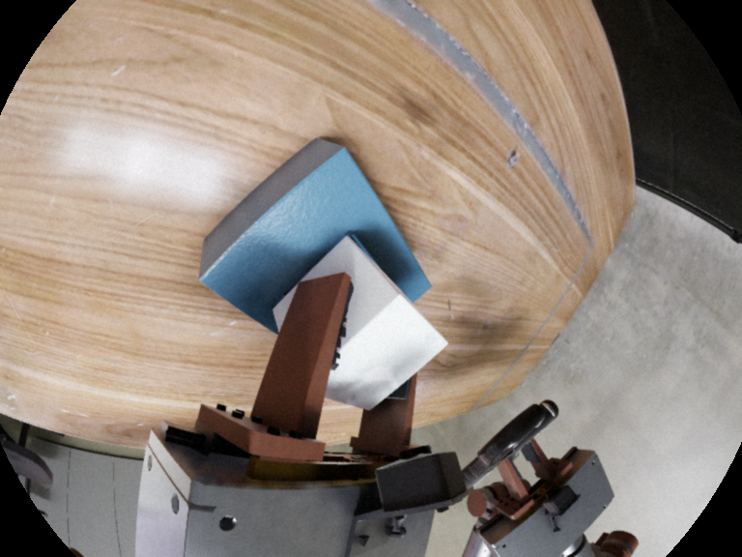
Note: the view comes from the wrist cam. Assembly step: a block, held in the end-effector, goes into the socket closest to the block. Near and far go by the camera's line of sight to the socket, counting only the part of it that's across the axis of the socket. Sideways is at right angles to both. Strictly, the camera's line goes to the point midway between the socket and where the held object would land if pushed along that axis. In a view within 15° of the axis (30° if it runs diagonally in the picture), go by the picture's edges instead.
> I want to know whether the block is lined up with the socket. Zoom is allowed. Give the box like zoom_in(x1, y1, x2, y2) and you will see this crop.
zoom_in(250, 160, 530, 440)
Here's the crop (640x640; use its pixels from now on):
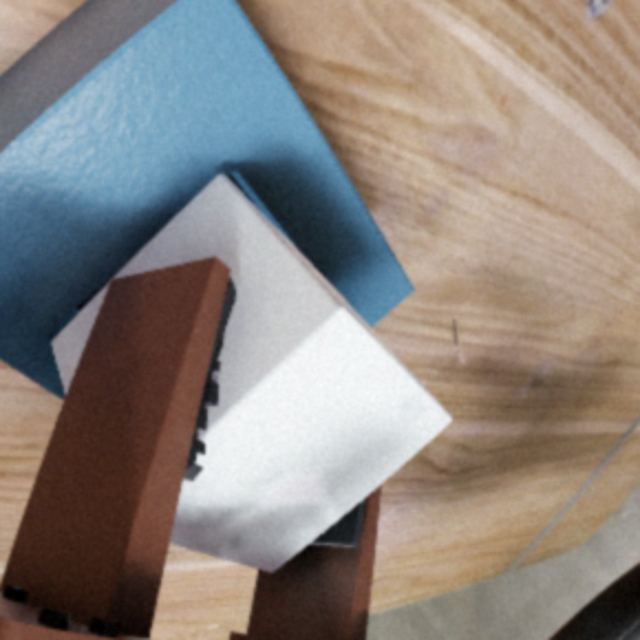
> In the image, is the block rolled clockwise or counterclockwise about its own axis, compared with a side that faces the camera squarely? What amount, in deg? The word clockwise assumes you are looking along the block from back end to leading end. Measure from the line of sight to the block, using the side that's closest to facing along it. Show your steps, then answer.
Across its leading end, its midline runs from (127, 387) to (285, 236)
Square to the camera, that would run from (108, 372) to (298, 256)
So it's rolled about 16° counterclockwise
Answer: Counterclockwise, 16 degrees
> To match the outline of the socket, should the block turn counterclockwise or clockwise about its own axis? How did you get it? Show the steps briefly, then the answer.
Across its leading end, its midline runs from (127, 387) to (285, 236)
Matched to the socket, that would run from (121, 383) to (289, 242)
So it's rolled about 5° counterclockwise
Answer: Clockwise
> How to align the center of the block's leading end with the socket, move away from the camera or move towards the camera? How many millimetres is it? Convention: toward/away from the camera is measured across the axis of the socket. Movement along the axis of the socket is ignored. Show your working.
Leading end at (203, 314), socket at (205, 318)
Gap along the axis ≈ 3.3 mm
Pushed straight in, it lands at (198, 306)
Its miss has a component of 12.9 px towards the camera
Scale that way ≈ 3.0 px/mm
Offset = 12.9 / 3.0 = 4.3 mm
Answer: Away, 4.3 mm
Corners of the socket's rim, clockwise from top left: (44, 336), (236, 169), (338, 301), (183, 431)
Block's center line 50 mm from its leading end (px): (298, 466)
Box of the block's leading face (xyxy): [49, 170, 337, 423]
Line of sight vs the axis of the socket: 43 degrees
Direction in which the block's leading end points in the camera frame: [-0.43, -0.52, 0.74]
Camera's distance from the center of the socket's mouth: 15.9 cm
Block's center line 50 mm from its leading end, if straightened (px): (301, 466)
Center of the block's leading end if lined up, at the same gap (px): (209, 326)
